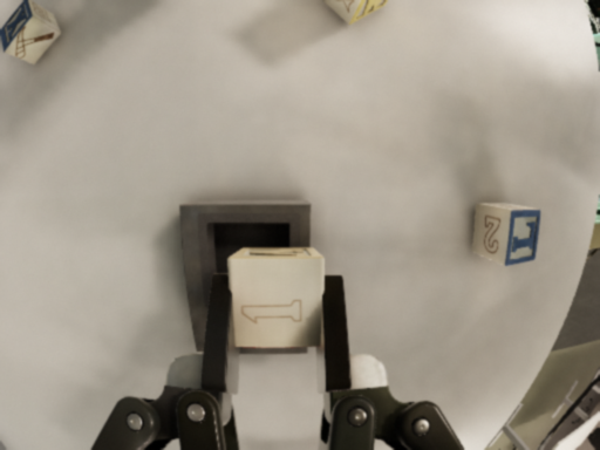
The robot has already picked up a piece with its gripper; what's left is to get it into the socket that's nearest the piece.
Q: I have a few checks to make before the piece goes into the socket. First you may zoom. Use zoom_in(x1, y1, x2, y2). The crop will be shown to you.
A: zoom_in(180, 190, 410, 420)
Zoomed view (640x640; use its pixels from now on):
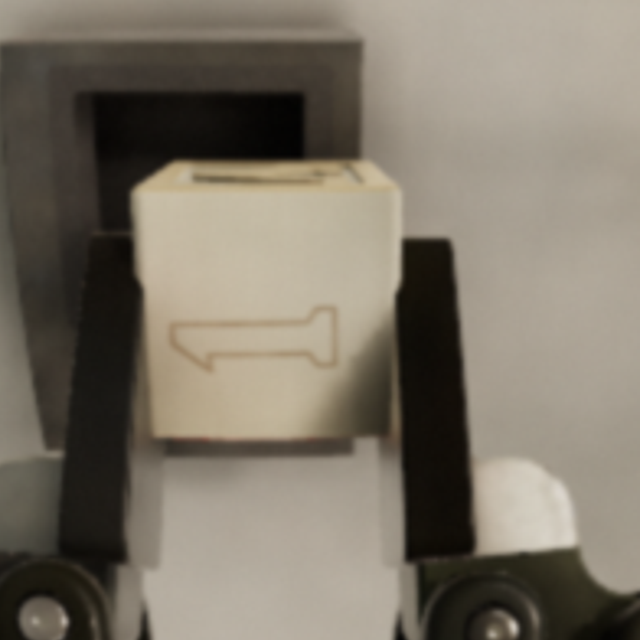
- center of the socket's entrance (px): [191, 206]
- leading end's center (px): [272, 260]
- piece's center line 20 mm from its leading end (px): [270, 297]
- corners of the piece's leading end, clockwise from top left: [169, 161], [371, 159], [371, 352], [178, 355]
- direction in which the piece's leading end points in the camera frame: [-0.06, -0.02, 1.00]
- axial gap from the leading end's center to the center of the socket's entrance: 5.2 mm
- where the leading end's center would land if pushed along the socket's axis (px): [272, 248]
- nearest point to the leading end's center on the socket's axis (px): [188, 217]
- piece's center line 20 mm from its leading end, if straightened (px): [273, 320]

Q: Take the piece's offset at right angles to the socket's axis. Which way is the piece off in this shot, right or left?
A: It's off to the right.

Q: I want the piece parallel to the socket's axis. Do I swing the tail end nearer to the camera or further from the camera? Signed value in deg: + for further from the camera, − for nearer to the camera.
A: 9

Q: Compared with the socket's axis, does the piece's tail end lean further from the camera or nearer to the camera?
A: nearer

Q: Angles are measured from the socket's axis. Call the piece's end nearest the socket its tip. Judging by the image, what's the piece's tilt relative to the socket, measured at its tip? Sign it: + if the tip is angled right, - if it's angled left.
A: 2°

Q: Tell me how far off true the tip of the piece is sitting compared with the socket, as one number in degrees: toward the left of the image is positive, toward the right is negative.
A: -2°

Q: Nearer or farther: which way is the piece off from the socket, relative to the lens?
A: Farther

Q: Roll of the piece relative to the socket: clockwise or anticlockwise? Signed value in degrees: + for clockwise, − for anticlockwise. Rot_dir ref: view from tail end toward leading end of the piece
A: 0

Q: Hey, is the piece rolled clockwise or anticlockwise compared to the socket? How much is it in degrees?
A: 0 degrees

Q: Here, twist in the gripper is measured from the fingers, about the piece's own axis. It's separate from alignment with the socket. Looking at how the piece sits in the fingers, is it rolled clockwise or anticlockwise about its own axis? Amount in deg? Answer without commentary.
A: anticlockwise, 1 degree
